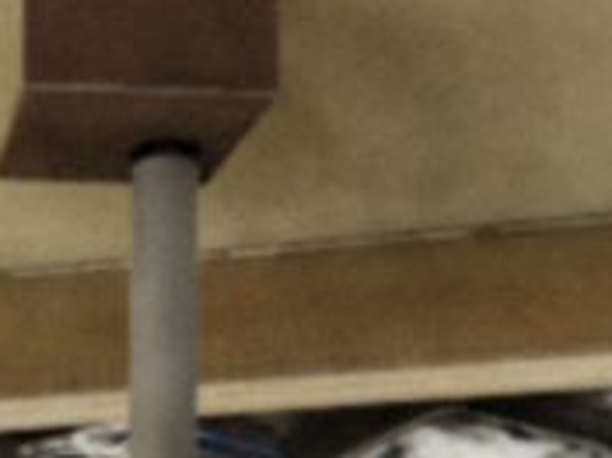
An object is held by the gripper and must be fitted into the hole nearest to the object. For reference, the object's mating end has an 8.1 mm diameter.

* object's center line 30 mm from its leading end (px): [163, 391]
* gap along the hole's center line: 1 mm
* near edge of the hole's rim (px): [165, 139]
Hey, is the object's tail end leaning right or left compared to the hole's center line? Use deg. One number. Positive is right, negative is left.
-0.7
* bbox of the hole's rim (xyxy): [129, 139, 202, 164]
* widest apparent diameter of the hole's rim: 73 px
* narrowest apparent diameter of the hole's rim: 25 px
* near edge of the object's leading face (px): [165, 145]
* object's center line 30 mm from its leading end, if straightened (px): [166, 394]
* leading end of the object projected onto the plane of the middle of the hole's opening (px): [165, 153]
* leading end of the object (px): [165, 159]
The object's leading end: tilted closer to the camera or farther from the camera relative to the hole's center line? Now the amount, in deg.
farther, 4.2 deg
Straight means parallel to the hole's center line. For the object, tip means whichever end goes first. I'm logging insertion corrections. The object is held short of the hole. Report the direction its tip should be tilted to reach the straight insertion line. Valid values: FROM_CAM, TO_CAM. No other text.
TO_CAM
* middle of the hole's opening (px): [165, 151]
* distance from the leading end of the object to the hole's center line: 0 mm
